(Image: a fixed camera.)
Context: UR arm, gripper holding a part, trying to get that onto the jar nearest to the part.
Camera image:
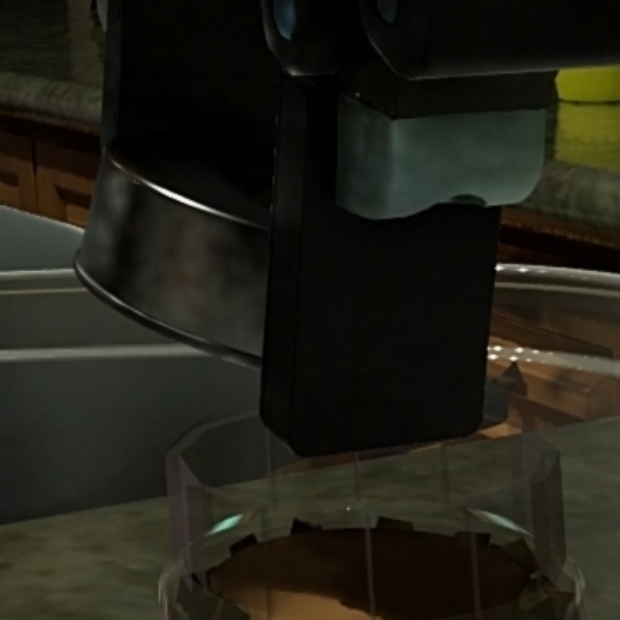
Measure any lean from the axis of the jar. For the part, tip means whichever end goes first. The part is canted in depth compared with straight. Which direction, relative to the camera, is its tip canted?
Away from the camera

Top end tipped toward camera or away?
toward

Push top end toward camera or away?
away

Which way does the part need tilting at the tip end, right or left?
Right

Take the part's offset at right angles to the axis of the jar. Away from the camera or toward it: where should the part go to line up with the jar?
Toward it

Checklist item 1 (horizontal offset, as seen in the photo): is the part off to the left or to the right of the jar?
Left

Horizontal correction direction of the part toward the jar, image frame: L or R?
R
